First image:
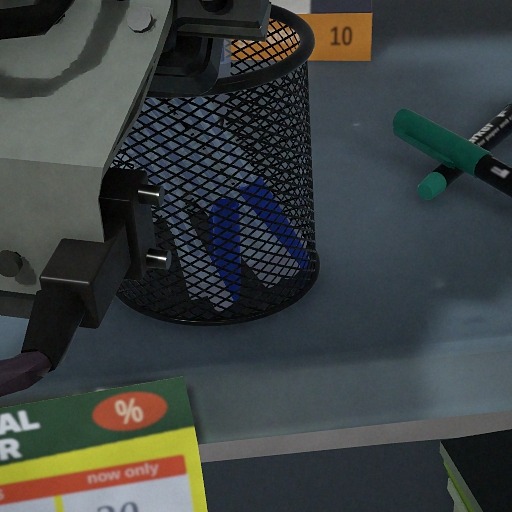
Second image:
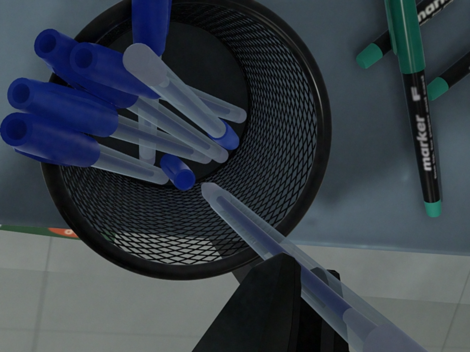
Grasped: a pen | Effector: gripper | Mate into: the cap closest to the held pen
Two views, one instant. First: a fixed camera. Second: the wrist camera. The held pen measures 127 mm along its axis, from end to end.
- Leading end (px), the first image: [221, 129]
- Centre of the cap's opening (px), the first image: [225, 204]
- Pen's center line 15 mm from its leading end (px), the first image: [220, 88]
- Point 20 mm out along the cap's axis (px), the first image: [223, 152]
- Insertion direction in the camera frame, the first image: [0.02, 0.86, 0.51]
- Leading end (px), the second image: [201, 183]
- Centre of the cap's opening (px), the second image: [184, 179]
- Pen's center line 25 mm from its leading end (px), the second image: [220, 200]
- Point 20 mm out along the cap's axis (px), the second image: [195, 192]
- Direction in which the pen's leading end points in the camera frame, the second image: [-0.31, -0.21, 0.93]
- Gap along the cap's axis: 26.3 mm
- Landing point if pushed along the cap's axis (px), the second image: [186, 167]
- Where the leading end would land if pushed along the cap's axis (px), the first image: [224, 196]

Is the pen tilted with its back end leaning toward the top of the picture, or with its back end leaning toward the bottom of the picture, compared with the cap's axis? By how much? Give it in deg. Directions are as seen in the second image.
1 degree up

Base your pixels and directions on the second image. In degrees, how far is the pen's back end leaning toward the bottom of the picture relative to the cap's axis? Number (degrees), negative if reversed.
-1

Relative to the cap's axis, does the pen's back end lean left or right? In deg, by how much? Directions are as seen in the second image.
1 degree right

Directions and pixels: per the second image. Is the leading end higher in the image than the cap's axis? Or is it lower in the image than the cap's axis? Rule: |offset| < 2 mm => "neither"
Higher

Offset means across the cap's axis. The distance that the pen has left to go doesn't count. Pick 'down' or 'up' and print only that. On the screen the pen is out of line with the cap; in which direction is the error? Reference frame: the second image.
up
